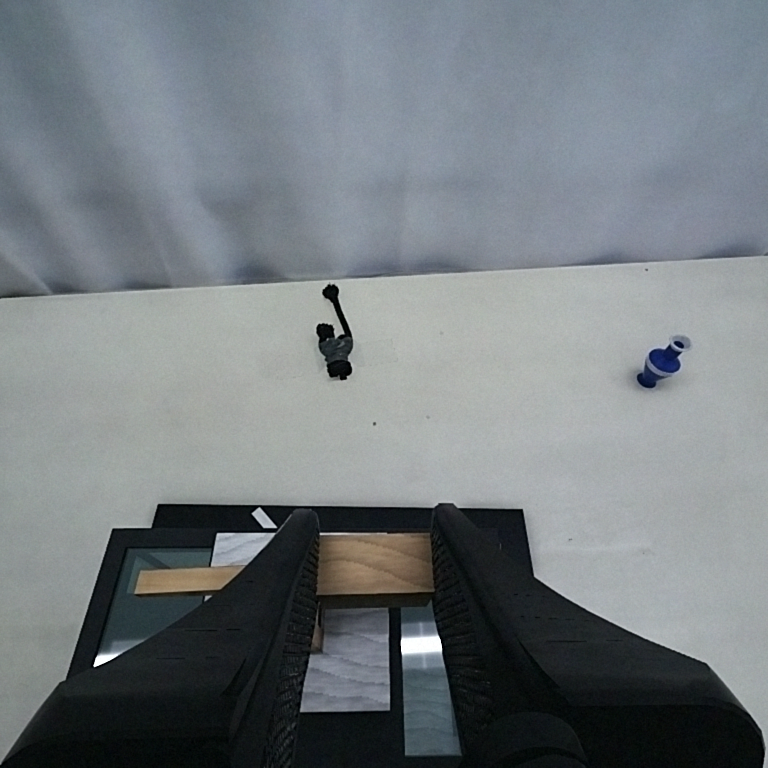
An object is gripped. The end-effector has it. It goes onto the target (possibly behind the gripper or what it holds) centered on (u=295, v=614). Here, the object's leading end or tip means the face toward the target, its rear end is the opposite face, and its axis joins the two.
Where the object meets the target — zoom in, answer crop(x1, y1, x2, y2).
crop(50, 358, 460, 768)
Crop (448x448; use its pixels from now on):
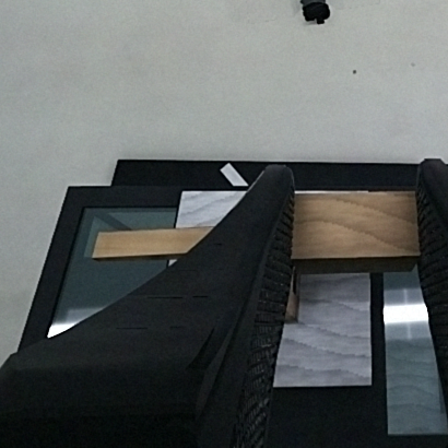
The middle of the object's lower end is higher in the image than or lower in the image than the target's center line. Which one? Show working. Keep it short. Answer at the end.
Leading end at (257, 244), target at (268, 279)
Gap along the axis ≈ 31.6 mm
Pushed straight on, it lands at (271, 266)
Its miss has a component of 13.8 px toward the top of the picture
Scale that way ≈ 3.72 px/mm
Offset = 13.8 / 3.72 = 3.7 mm
Answer: Higher
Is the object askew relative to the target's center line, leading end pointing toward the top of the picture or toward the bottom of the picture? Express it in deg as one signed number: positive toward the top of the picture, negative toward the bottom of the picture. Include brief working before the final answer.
Leading end at (257, 244)
10 mm back along its center line: (251, 235)
If it were straight, that would be at (251, 236)
The difference has a component of 1.2 px toward the top of the picture
At about 4.61 px/mm, that's 1.2 / 4.61 = 0.3 mm
Its rear end leans asin(0.3 / 10) = 2° that way, so its leading end points toward the bottom of the picture
Answer: -2
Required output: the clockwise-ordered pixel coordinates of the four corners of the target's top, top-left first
(181, 189), (369, 189), (372, 387), (143, 391)
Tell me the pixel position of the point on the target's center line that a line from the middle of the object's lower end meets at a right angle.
(253, 261)
